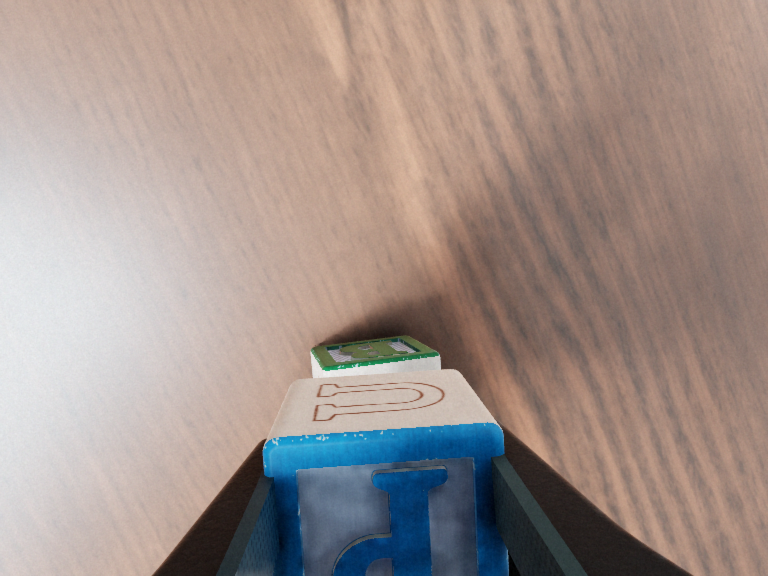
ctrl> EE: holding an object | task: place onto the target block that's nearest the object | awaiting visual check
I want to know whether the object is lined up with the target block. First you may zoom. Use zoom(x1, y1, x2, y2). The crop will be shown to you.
zoom(80, 186, 470, 576)
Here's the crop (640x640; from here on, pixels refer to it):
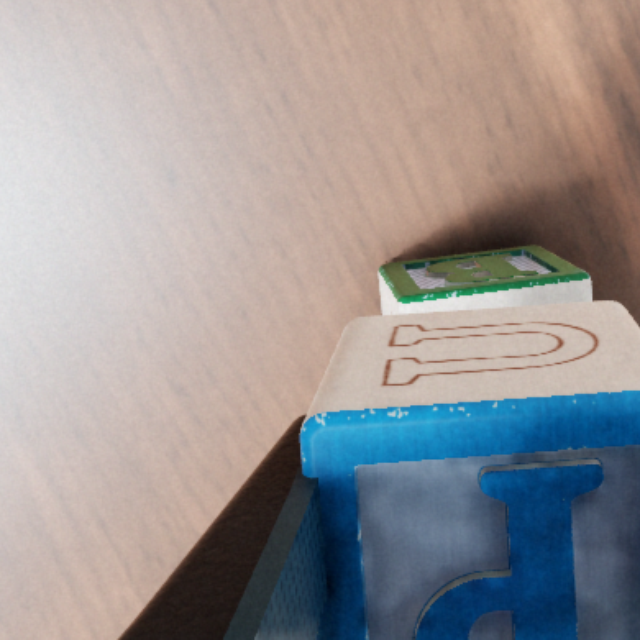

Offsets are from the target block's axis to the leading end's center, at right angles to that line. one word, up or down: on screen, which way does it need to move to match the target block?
down

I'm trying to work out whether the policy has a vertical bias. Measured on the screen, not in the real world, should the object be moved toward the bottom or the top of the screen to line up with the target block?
Bottom

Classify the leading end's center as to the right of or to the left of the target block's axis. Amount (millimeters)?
left, 11.4 mm

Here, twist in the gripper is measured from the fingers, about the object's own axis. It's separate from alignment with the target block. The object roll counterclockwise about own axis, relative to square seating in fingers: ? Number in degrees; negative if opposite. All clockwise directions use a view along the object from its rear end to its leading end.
-1.2

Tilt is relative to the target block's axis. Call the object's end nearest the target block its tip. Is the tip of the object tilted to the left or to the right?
The tip is tilted to the right.

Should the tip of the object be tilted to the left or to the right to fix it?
The tip should be tilted to the left.

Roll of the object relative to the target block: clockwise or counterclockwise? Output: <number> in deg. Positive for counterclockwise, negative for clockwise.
-1.6
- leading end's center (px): [493, 442]
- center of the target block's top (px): [506, 383]
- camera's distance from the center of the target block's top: 14.9 cm
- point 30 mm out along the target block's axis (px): [565, 454]
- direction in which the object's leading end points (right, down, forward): [-0.05, -0.10, 0.99]

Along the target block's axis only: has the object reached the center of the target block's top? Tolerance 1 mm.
no
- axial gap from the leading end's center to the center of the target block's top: 39.7 mm
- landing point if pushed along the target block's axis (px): [432, 349]
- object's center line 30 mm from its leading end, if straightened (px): [580, 578]
